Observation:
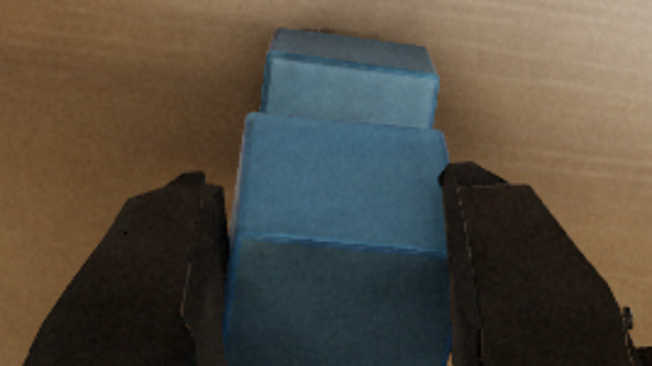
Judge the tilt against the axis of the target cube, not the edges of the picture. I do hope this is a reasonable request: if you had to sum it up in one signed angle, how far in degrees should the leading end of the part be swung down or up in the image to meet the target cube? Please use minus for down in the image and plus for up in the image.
-19°
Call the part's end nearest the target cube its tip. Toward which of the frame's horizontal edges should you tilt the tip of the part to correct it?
Toward the bottom edge
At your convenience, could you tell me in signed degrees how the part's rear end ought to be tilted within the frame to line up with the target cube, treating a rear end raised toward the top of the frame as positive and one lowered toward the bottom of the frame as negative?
+19°
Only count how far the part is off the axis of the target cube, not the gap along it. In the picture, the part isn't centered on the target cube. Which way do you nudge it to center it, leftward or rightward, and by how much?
Rightward, 1.6 mm
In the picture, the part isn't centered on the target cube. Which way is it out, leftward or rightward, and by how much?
Leftward, 1.6 mm
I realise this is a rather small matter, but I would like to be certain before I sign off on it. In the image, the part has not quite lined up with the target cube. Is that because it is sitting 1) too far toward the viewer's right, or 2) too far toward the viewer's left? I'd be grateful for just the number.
2
